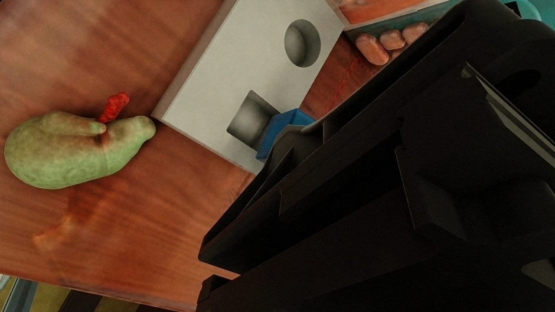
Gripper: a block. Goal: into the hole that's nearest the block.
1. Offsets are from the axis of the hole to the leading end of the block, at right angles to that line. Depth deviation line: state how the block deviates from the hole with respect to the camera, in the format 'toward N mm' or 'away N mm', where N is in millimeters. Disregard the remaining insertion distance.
away 15.9 mm

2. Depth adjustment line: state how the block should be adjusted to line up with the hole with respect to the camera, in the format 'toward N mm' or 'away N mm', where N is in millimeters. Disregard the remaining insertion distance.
toward 15.9 mm

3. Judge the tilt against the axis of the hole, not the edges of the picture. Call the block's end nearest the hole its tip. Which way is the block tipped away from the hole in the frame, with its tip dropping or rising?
dropping

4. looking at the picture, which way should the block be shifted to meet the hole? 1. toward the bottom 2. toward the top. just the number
2

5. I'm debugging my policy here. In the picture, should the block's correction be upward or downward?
Upward

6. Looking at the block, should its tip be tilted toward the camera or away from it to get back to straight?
toward

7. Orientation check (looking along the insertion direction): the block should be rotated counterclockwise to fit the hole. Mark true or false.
False
